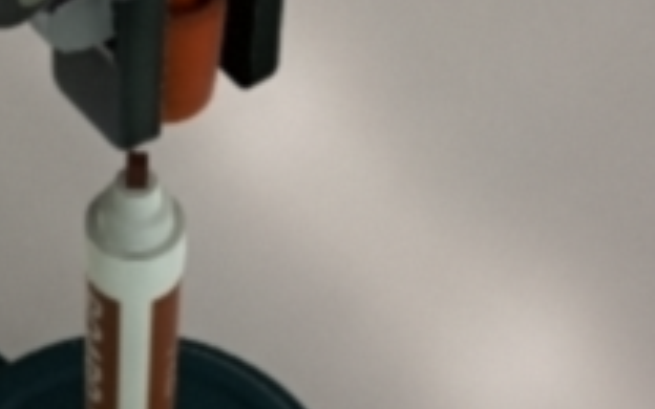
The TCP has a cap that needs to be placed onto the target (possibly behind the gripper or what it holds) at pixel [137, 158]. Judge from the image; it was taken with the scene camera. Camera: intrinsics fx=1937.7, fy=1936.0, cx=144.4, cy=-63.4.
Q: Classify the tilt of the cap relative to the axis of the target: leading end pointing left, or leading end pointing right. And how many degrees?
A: 1° left

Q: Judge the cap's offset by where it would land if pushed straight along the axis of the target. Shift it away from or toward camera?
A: Toward

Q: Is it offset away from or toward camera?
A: Away

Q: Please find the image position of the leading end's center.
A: [160, 83]

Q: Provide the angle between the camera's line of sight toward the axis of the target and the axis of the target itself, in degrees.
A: 40

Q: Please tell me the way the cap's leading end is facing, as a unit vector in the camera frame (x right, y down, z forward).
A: [-0.03, 0.72, 0.69]

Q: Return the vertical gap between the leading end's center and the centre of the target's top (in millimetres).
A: 15.4

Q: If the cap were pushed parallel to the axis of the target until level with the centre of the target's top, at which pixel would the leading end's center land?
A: [157, 144]

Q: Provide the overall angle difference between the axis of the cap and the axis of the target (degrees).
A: 1
